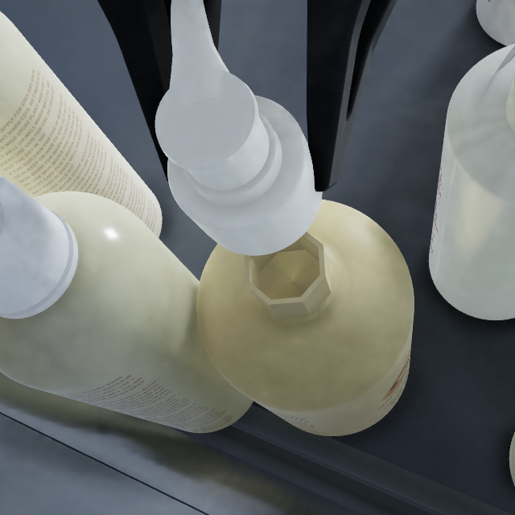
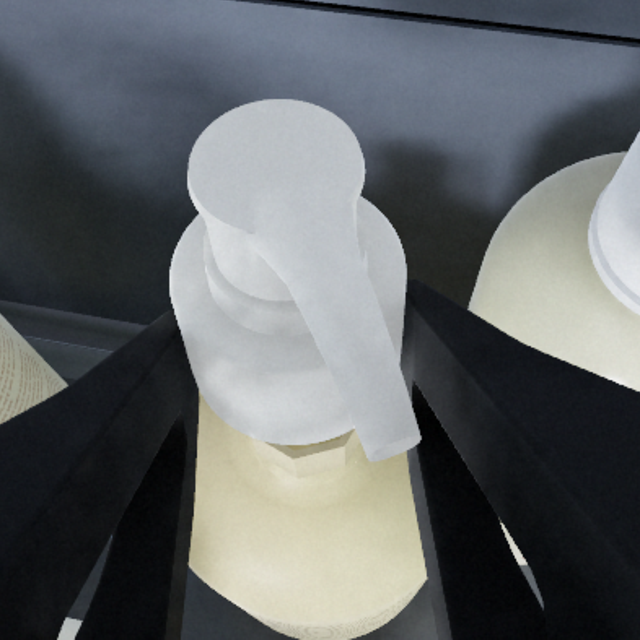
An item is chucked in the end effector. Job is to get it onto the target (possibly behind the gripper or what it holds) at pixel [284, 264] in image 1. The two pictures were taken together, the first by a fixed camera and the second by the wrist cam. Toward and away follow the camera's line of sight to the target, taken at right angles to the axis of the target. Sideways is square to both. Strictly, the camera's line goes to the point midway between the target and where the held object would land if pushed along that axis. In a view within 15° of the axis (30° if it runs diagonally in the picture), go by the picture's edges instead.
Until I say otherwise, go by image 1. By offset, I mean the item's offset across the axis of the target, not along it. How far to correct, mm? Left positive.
2 mm

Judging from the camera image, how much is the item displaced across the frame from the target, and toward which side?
2 mm toward the right

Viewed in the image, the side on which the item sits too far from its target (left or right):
Right

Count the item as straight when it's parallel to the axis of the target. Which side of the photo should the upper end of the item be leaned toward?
The right.

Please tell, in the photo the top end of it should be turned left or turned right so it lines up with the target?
right

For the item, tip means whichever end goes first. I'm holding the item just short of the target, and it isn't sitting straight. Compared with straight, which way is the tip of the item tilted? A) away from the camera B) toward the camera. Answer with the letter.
A

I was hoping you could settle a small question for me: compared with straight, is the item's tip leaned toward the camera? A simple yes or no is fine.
No

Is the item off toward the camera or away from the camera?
away from the camera

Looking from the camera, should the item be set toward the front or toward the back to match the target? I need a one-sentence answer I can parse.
It should be set toward the front.
